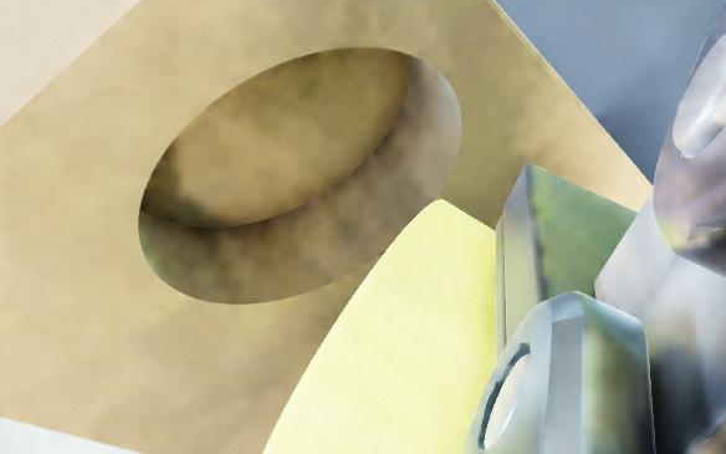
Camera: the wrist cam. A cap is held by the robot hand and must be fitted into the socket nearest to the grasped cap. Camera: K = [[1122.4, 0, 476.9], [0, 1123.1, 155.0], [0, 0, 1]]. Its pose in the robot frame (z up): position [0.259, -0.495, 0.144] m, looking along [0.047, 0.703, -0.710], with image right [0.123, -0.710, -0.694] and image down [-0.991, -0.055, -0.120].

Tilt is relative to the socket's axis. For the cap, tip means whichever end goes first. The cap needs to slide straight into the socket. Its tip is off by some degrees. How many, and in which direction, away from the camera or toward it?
22 degrees, toward the camera.
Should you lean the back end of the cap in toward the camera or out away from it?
toward
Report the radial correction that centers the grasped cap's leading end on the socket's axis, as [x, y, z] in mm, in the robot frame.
[2.8, -2.2, -1.8]
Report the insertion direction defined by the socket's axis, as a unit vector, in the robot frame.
[0.62, 0.78, 0.00]
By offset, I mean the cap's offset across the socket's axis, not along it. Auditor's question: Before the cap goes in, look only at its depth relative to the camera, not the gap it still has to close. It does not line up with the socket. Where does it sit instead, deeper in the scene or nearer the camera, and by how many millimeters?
Deeper in the scene, 0.9 mm
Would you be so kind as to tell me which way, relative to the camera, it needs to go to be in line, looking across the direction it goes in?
Toward the camera
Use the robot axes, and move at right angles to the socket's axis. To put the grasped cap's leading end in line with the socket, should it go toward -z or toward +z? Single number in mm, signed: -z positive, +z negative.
1.8
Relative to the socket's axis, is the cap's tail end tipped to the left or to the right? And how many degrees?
28° right
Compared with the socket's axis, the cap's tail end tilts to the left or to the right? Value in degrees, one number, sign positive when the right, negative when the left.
28
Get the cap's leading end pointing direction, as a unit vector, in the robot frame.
[0.40, 0.73, 0.56]
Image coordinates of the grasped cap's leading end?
(352, 347)
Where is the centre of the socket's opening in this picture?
(310, 185)
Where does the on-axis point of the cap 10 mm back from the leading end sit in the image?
(450, 409)
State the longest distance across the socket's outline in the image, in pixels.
350
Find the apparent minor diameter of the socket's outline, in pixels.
219
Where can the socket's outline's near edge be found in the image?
(251, 76)
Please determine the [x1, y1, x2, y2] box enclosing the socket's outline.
[138, 47, 461, 303]
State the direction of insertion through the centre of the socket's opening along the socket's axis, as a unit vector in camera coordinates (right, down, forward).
[-0.48, -0.66, 0.58]
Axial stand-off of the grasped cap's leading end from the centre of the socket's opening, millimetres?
17.4 mm
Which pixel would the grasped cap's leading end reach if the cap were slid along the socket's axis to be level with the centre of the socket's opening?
(277, 210)
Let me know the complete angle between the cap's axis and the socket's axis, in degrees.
35
